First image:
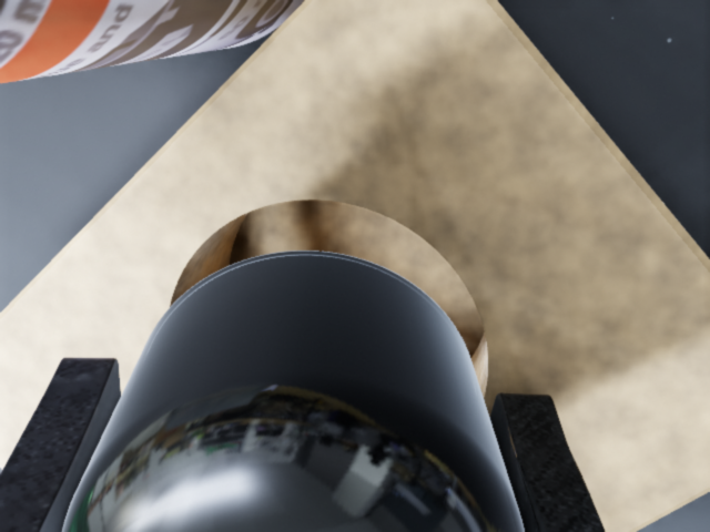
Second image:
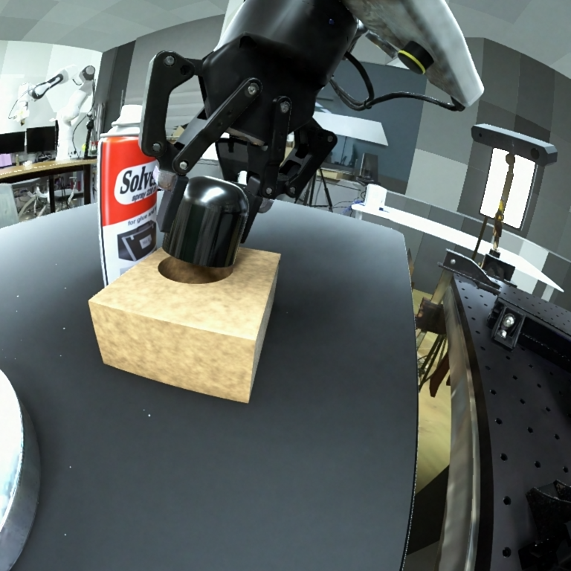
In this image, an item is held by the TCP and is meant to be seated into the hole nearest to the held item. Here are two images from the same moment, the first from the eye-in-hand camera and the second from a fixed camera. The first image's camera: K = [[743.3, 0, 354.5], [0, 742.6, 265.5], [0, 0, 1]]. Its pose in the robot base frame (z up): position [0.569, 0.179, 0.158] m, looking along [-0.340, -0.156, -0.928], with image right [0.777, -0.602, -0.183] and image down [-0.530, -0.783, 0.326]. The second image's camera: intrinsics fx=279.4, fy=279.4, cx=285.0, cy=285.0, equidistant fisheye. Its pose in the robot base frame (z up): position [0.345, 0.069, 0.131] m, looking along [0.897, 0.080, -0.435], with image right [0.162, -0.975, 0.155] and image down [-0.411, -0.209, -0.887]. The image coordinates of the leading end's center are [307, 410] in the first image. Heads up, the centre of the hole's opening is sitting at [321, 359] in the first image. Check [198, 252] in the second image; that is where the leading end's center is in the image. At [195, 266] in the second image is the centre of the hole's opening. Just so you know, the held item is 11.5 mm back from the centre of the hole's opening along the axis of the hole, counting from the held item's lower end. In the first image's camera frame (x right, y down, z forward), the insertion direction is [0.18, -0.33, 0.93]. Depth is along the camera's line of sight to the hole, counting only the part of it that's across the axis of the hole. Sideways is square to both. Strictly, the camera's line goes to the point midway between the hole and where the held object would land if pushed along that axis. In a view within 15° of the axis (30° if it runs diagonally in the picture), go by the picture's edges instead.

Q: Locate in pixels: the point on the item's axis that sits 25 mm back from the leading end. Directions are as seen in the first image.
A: [299, 519]
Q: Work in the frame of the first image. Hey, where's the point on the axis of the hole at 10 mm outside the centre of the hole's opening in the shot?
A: [307, 387]
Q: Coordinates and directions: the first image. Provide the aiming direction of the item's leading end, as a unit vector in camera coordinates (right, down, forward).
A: [-0.02, -0.36, 0.93]
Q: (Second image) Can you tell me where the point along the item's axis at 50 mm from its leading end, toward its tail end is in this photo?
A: [217, 182]
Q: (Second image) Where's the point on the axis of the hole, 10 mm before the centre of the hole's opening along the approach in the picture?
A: [195, 253]
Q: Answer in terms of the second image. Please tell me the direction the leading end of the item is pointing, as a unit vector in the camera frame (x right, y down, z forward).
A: [-0.32, 0.90, 0.30]
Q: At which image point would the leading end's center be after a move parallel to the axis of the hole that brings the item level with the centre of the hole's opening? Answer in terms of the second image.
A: [197, 268]
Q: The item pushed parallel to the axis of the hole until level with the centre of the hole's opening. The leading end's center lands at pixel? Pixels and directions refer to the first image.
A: [323, 376]
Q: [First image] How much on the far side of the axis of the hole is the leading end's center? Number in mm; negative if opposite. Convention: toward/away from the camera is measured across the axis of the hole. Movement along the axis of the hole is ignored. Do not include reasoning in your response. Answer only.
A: 3
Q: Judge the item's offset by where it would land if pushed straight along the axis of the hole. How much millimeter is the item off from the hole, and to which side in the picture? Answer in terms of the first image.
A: 2 mm to the right
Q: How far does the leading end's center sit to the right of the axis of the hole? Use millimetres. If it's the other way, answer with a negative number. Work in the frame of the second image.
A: 2
